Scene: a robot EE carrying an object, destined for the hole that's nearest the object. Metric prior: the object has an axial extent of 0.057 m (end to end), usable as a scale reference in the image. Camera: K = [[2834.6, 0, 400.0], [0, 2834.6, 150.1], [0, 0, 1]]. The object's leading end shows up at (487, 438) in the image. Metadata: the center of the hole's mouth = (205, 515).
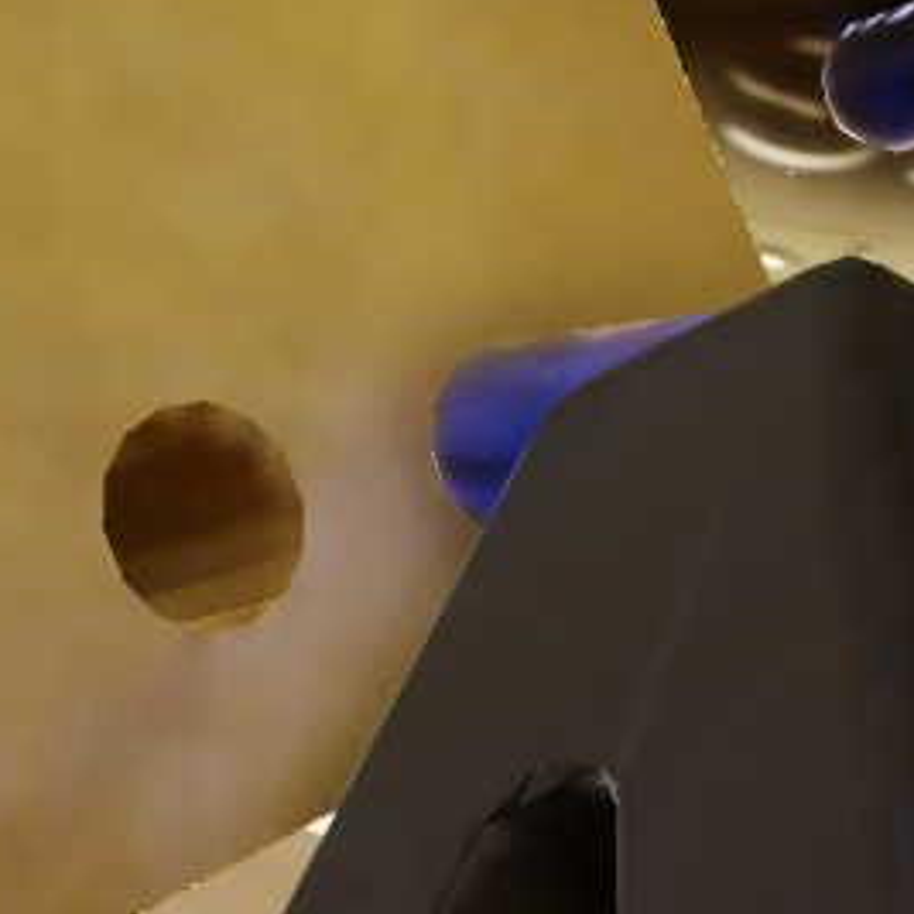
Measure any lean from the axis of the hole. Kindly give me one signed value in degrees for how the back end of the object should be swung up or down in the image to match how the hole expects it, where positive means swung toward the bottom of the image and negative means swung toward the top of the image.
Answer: -7°
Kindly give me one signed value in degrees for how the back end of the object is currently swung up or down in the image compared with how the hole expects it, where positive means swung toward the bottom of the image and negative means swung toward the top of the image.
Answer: +7°
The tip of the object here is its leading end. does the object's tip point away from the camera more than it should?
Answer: yes
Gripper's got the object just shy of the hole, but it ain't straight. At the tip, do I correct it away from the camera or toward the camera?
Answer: Toward
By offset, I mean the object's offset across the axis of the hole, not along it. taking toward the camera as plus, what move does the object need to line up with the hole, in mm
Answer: +9.9 mm
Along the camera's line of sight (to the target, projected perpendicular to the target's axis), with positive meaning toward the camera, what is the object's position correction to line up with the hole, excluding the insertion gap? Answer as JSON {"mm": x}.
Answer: {"mm": 9.9}
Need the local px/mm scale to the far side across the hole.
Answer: 24.8
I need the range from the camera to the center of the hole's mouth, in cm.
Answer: 10.1 cm
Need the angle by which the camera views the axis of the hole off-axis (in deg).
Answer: 30°
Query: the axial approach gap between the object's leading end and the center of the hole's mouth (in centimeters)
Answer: 0.38 cm
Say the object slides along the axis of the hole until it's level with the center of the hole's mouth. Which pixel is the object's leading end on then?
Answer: (431, 456)
